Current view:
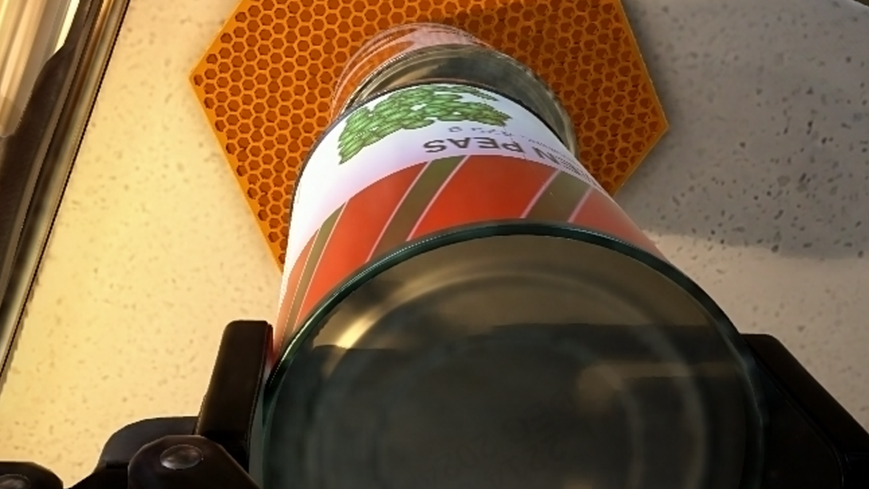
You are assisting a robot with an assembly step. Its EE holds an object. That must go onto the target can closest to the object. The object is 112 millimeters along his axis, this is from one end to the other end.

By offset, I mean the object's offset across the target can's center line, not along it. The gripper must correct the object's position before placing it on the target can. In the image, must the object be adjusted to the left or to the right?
To the right

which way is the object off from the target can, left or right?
left

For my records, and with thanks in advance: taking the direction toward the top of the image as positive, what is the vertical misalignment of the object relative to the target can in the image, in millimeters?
-5.8 mm

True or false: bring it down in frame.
False

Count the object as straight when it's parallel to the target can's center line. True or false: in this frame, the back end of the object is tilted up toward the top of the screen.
False

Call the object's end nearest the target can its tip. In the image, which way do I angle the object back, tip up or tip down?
Tip down

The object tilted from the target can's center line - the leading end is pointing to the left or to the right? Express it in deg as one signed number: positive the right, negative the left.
0

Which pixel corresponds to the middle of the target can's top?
(451, 171)

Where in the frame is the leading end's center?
(436, 224)

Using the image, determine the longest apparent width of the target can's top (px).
256

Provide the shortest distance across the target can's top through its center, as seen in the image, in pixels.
246

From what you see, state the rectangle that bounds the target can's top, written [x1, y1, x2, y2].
[324, 43, 579, 293]

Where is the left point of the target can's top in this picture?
(323, 171)

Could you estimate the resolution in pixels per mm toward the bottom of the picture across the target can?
3.4

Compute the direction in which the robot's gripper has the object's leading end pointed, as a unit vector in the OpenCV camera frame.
[0.01, -0.26, 0.96]

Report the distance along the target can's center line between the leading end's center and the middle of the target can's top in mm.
Hard to tell when looking along the axis: about 23 to 53 mm. A side view would settle it.

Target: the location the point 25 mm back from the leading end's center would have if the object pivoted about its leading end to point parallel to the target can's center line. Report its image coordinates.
(446, 252)

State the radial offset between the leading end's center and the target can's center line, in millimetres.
9.5
